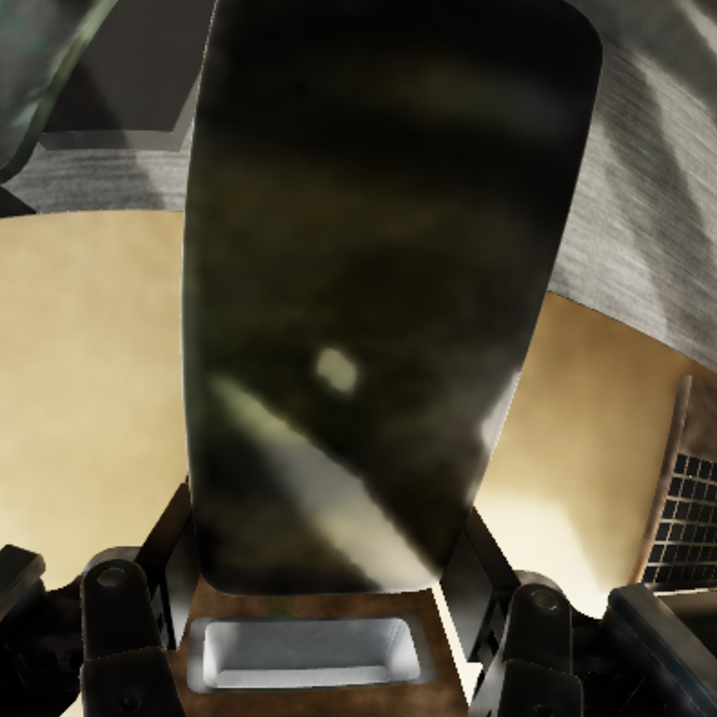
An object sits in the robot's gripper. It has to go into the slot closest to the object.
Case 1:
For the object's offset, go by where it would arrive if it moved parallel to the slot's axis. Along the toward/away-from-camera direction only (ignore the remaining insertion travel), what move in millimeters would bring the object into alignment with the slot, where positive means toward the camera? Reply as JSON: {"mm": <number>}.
{"mm": 8.6}

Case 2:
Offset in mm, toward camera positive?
-8.6 mm
